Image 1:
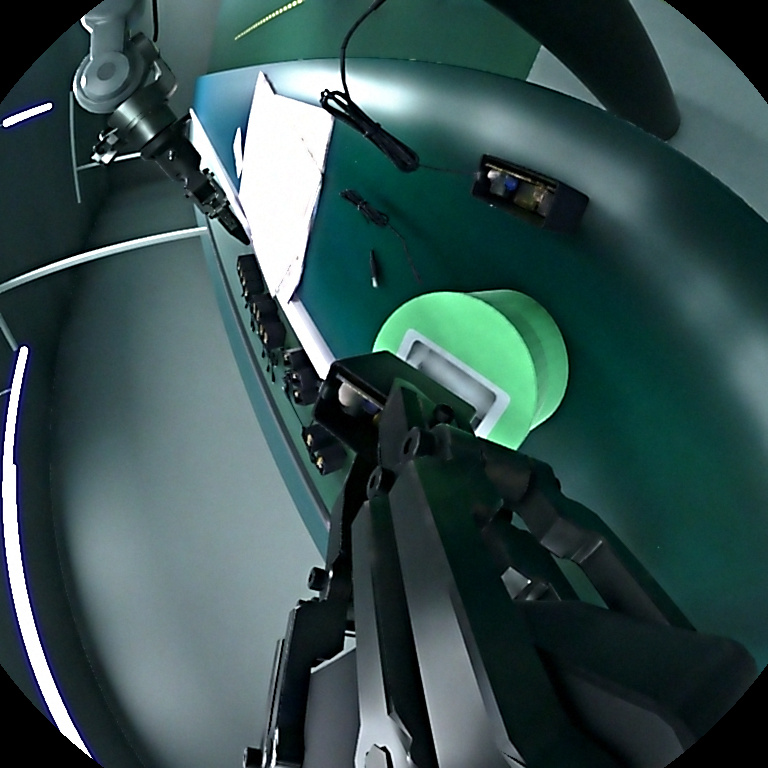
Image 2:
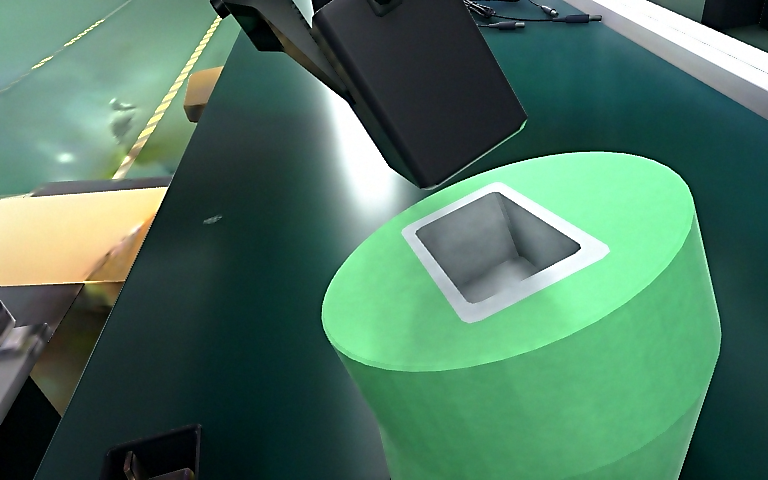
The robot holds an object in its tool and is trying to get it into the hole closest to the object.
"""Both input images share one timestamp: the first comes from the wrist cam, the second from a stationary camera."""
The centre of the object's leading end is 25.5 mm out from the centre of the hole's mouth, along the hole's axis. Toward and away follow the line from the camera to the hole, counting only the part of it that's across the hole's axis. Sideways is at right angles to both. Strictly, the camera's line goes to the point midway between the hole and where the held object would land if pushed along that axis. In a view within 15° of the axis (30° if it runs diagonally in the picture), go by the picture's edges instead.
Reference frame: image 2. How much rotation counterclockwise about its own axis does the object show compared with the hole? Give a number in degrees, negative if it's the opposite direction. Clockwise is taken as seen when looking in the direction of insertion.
0

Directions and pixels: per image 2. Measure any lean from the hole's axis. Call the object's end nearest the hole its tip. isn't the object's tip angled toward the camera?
yes

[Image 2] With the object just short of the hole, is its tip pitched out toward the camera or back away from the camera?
Out toward the camera
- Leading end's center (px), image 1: [417, 401]
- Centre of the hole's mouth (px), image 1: [443, 388]
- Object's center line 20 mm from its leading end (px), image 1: [398, 413]
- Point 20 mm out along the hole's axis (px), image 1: [423, 398]
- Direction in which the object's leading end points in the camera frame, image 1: [0.45, -0.18, 0.87]
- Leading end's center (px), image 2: [449, 150]
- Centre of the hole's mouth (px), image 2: [485, 238]
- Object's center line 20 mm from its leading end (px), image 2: [405, 78]
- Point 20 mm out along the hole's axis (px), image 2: [458, 170]
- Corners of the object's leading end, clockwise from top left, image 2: [390, 170], [466, 118], [536, 122], [426, 196]
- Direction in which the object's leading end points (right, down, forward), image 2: [0.54, 0.80, 0.26]
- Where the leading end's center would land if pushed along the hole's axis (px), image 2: [485, 238]
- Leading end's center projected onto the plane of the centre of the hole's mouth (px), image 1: [443, 388]

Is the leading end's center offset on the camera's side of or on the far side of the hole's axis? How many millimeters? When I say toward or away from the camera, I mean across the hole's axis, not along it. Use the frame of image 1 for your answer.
0 mm

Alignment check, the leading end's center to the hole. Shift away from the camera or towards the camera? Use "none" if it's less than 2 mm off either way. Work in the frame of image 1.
none
